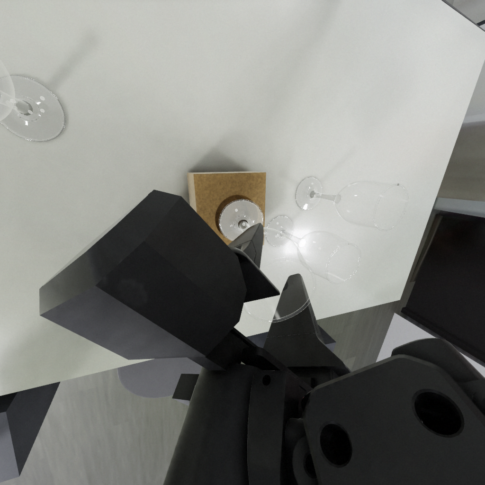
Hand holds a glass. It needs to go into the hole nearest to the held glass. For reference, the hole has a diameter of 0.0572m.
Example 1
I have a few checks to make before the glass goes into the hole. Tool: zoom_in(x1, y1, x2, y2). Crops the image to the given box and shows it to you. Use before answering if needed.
zoom_in(160, 100, 380, 320)
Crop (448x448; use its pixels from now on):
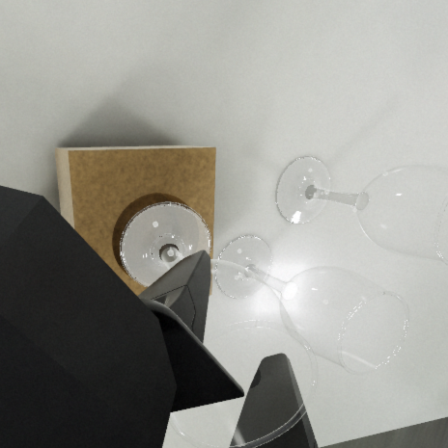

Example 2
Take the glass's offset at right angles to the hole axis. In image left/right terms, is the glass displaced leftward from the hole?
No

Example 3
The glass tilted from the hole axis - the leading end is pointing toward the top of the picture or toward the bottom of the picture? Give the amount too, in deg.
up, 5.1 degrees

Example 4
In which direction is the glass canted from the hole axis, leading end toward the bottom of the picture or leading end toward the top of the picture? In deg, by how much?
up, 5.1 degrees

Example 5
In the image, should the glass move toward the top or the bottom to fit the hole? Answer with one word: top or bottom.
top

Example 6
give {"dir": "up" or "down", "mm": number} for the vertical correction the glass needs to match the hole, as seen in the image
{"dir": "up", "mm": 2.7}

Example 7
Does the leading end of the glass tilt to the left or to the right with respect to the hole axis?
right

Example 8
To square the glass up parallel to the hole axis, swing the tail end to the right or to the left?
right

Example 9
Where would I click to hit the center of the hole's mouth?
(157, 239)

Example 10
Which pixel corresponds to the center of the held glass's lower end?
(165, 247)

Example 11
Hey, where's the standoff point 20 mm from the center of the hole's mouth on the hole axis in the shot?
(169, 247)

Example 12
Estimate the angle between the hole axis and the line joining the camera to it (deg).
24.2 degrees

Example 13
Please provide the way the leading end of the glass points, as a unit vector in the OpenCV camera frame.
[-0.17, -0.42, 0.89]

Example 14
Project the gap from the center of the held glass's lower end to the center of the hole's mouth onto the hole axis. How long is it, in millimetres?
9.0 mm

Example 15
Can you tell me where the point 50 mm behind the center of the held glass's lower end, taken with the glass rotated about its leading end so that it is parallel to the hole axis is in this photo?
(202, 269)

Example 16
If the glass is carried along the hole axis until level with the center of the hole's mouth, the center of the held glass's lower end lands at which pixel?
(160, 243)
